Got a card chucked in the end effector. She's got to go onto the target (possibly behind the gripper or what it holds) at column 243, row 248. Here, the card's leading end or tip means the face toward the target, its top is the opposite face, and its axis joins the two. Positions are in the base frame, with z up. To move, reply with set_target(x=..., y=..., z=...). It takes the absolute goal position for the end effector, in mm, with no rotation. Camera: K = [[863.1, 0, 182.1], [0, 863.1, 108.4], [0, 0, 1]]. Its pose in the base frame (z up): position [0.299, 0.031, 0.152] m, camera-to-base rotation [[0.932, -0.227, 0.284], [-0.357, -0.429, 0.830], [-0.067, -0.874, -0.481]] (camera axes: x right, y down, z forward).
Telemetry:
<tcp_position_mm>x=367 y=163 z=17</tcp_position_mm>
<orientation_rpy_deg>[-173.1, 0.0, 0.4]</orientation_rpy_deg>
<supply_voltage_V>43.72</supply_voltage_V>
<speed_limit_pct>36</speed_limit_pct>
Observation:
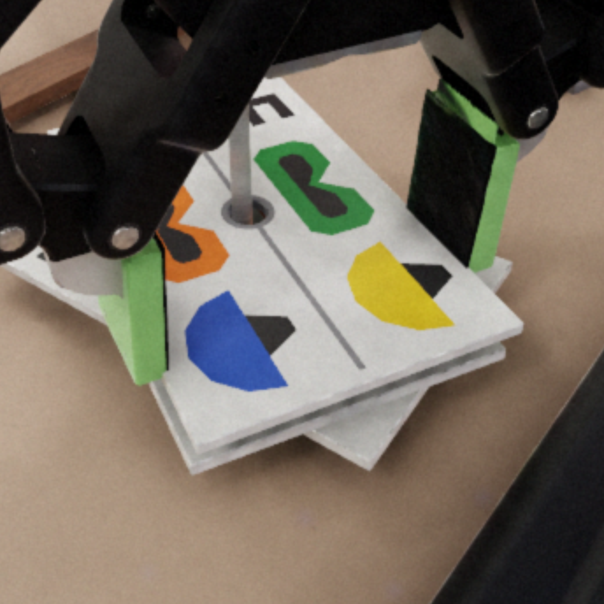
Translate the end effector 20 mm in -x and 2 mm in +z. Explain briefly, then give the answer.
Now at x=367 y=163 z=17
Move by x=-20 y=0 z=2
x: 367 - 20 = 347
y: 163 + 0 = 163
z: 17 + 2 = 19
Answer: set_target(x=347, y=163, z=19)
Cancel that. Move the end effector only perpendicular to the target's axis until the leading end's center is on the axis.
set_target(x=367, y=167, z=17)
